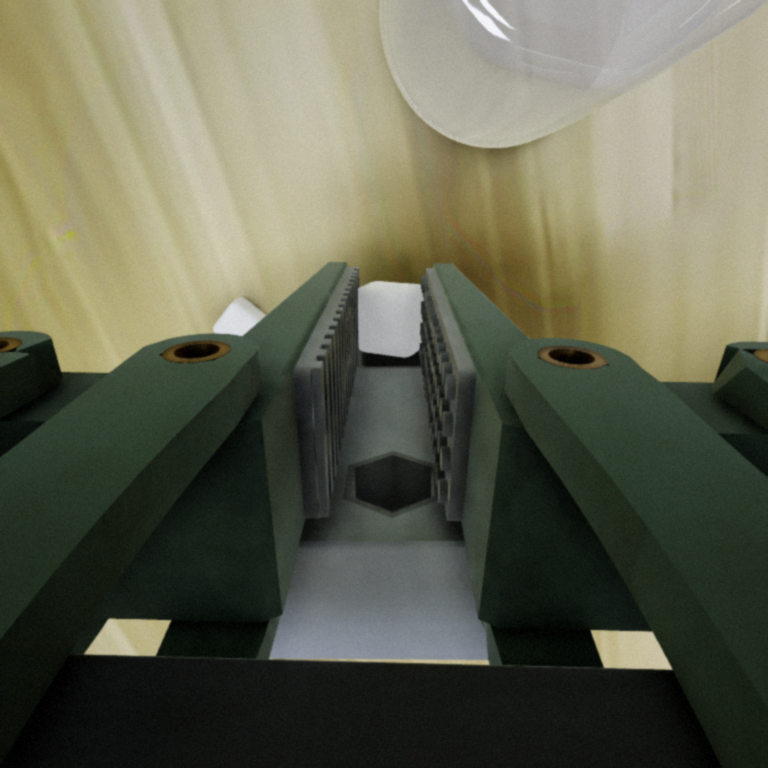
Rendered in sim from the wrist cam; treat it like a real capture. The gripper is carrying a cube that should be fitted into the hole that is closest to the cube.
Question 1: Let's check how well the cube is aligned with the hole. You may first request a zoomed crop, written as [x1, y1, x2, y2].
[310, 280, 450, 420]
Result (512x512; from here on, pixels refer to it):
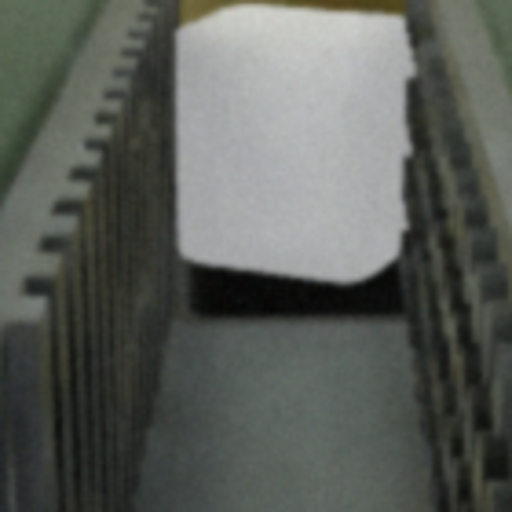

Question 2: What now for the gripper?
Roll the cube 24 degrees counterclockwise, as seen from its back end. Shift the cube 3.2 mm farther from the camera. Then slide it straight in.

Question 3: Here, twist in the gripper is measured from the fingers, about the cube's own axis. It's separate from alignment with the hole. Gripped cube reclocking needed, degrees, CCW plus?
+24°

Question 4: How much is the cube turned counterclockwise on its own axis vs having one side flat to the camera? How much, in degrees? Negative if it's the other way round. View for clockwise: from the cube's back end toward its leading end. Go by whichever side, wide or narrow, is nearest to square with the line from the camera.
-25
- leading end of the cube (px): (299, 252)
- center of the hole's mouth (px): (308, 275)
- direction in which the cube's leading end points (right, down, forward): [0.04, 0.91, 0.42]
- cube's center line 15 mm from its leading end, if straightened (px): (295, 40)
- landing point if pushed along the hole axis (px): (299, 292)
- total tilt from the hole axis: 1 degree
